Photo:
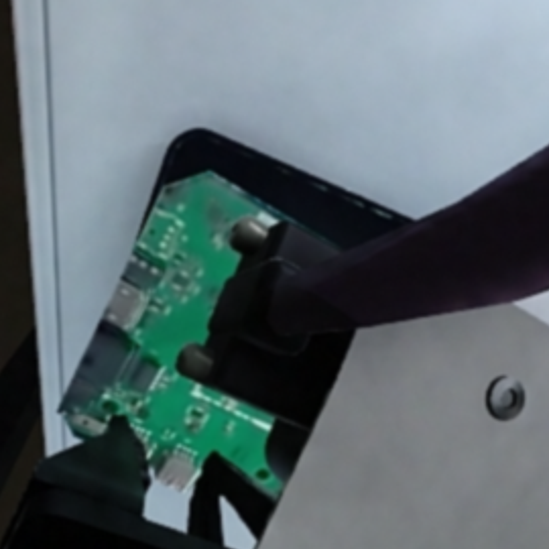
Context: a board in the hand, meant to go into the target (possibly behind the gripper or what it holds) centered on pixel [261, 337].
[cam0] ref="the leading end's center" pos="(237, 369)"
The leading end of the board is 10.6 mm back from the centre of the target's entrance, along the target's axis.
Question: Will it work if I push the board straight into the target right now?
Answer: Not yet. Tilt the board's back end 7° left and 6° away from the camera, pivoting on its leading end. Twist it 7° counterclockwise, as seen from its back end. Shift the board 11.2 mm right and 4.4 mm towards the camera. Then push it straight in.
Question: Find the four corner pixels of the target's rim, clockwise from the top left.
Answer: (180, 122), (488, 257), (311, 473), (85, 399)
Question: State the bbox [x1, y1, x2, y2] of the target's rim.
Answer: [85, 122, 488, 473]
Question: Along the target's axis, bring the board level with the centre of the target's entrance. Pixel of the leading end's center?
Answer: (234, 354)
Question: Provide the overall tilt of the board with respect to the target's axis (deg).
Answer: 9
